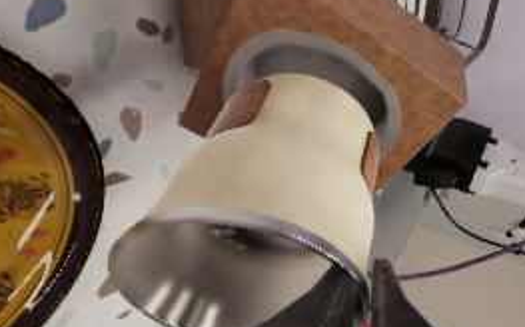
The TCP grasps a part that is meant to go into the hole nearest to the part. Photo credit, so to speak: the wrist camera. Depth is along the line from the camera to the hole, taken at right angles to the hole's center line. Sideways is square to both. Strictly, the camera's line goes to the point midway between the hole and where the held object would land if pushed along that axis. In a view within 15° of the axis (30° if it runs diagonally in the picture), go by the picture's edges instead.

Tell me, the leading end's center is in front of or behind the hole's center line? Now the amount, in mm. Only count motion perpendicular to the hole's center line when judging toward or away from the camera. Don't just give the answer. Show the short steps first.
Leading end at [305, 134], hole at [313, 113]
Gap along the axis ≈ 11.7 mm
Pushed straight in, it lands at [311, 120]
Its miss has a component of 6.8 px away from the viewer
Scale that way ≈ 1.67 px/mm
Offset = 6.8 / 1.67 = 4.1 mm
Answer: 4.1 mm behind
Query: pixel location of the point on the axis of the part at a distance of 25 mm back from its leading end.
[291, 172]
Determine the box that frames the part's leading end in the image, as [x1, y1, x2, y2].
[234, 72, 375, 184]
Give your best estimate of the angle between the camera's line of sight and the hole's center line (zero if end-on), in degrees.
37
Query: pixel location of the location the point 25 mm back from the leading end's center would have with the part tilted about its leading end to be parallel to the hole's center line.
[290, 171]
